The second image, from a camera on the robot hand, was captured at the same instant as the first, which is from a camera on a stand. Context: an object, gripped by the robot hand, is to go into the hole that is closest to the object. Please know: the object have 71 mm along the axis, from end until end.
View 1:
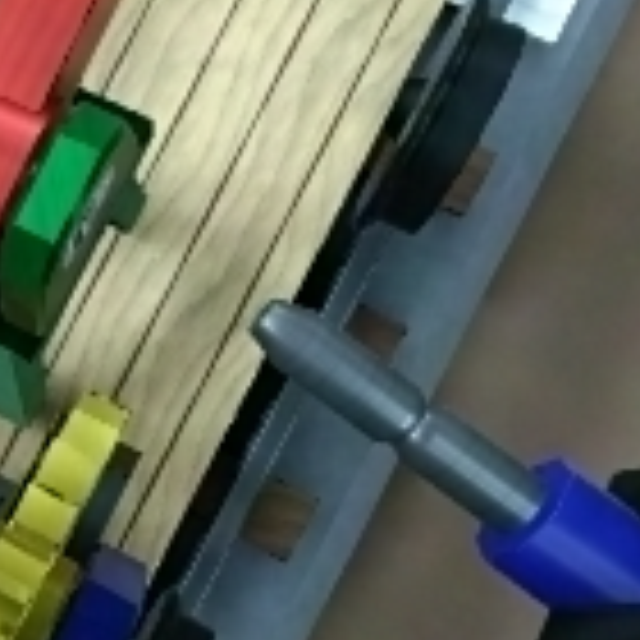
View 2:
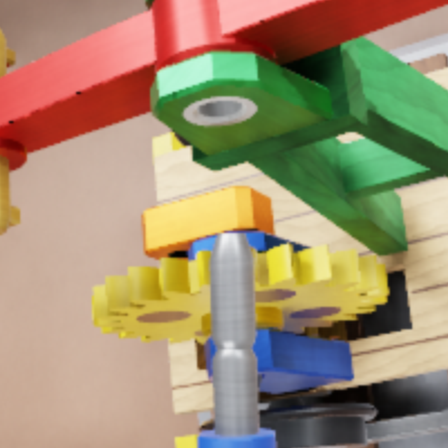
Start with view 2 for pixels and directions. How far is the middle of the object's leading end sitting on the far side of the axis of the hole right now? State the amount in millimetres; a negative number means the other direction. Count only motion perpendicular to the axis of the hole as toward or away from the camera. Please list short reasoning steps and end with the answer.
View 2: leading end at [231, 233], hole at [219, 110]
View 1: leading end at [262, 314], hole at [87, 217]
Let g be the gap along the axis, d the offset away from view 2's camera, and s the offset to the right in view 2
s ≈ -0.1 mm
In view 2 it looks 19.3 mm out along the axis: 0.92 g + 0.39 d = 19.3
In view 1 it looks 1.2 mm across the axis (down is positive): 0.6 d - 0.8 s = 1.2
Solving: g = 20.2 mm, d = 1.9 mm
Answer: 1.9
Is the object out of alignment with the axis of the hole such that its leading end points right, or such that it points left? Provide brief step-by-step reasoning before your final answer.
Leading end at [231, 233]
30 mm back along its center line: [236, 424]
If it were straight, that would be at [251, 424]
The difference has a component of 14.8 px left
At about 6.52 px/mm, that's 14.8 / 6.52 = 2.3 mm
Its tail end leans asin(2.3 / 30) = 4° that way, so its leading end points right
Answer: Right
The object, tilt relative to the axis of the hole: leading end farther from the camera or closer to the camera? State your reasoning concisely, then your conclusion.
If it were straight, the object would be seen about 74° from end-on
It's seen about 87° from end-on
Its tail end leans 87 - 74 = 13° farther from the camera, so its leading end points closer to the camera
Answer: Closer
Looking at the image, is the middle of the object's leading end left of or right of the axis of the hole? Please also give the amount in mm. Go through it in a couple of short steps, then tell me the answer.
Leading end at [231, 233], hole at [219, 110]
Gap along the axis ≈ 20.2 mm
Pushed straight in, it lands at [219, 115]
Its miss has a component of 0.9 px left
Scale that way ≈ 6.15 px/mm
Offset = 0.9 / 6.15 = 0.1 mm
Answer: Left, 0.1 mm
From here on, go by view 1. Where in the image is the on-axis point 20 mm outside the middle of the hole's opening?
[267, 303]
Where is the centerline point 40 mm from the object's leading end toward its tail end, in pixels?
[593, 561]
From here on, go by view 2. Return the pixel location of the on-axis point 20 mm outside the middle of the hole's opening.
[231, 229]
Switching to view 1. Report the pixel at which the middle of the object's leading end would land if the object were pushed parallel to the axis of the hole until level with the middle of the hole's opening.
[83, 228]
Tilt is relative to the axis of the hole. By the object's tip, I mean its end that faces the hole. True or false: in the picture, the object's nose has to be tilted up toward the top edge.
False
